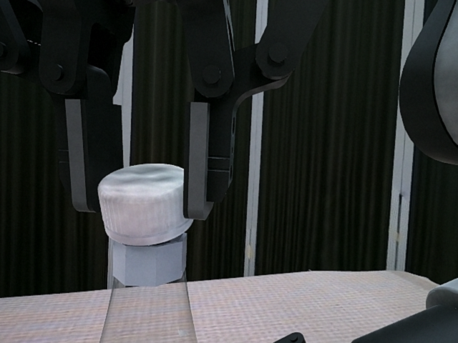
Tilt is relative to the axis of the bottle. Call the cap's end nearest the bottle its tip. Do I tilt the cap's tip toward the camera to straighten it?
Yes.

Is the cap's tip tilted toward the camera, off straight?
No.

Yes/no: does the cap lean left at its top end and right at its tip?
yes

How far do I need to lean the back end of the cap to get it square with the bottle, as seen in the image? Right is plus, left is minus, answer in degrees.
6.3°

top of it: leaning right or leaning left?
left
